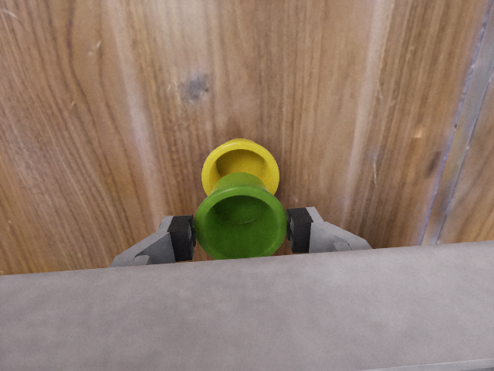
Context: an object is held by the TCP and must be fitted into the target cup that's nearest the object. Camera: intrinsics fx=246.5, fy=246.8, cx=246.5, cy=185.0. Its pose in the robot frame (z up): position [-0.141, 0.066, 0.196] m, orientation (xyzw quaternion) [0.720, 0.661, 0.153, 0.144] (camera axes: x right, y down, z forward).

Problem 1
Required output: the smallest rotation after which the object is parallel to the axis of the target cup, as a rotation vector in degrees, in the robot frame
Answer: [1, 0, 0]
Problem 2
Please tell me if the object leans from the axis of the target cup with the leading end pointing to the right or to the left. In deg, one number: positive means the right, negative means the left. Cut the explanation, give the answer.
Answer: -1
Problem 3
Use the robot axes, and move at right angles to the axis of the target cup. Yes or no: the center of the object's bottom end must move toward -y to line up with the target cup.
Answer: No
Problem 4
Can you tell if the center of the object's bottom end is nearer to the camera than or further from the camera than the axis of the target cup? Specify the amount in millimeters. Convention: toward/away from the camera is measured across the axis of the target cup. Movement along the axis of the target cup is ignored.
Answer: Further, 9.0 mm
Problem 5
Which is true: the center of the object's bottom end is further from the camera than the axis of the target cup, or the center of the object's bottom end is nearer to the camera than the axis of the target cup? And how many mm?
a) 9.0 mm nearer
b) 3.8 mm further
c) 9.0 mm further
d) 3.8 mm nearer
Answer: c
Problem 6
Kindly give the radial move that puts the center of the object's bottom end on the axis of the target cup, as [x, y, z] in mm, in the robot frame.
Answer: [-8.9, 1.4, 0.0]
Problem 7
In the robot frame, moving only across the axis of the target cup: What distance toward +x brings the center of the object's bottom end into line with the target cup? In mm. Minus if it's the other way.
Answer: -8.9
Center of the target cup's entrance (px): (240, 180)
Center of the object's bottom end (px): (239, 198)
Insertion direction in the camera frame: [-0.03, -0.41, 0.91]
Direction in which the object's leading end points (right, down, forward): [-0.04, -0.41, 0.91]
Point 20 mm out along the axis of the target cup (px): (240, 192)
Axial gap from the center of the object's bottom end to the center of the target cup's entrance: 11.3 mm
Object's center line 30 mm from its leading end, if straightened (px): (240, 223)
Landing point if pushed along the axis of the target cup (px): (239, 191)
